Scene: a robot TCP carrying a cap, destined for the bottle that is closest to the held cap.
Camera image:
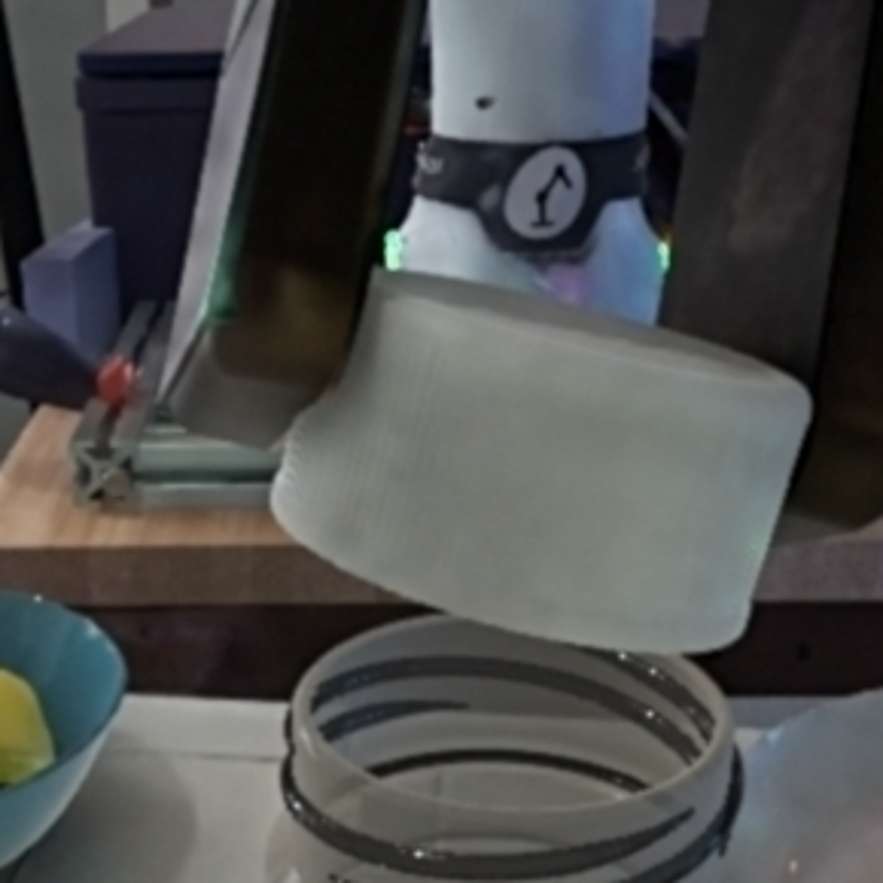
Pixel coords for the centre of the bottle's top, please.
(509, 698)
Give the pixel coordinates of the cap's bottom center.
(503, 558)
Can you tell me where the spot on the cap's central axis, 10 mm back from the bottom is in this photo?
(556, 377)
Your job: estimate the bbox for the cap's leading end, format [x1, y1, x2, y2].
[269, 481, 741, 656]
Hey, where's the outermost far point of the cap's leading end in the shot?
(499, 504)
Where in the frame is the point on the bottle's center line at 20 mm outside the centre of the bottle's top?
(525, 340)
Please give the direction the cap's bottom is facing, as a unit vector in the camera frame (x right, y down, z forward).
[-0.22, 0.91, 0.34]
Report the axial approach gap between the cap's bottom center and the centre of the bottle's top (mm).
7.6
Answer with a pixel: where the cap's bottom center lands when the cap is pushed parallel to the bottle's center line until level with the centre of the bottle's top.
(497, 684)
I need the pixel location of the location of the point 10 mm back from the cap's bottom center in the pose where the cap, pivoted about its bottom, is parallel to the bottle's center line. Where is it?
(510, 377)
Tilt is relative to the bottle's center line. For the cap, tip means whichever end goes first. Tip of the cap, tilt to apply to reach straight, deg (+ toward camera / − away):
-8°
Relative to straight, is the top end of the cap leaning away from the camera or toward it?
It leans 8 degrees away from the camera.
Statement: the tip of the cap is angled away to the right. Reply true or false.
false
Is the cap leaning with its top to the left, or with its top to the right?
Top to the right
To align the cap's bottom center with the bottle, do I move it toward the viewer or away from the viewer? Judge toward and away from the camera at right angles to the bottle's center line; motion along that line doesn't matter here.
Toward
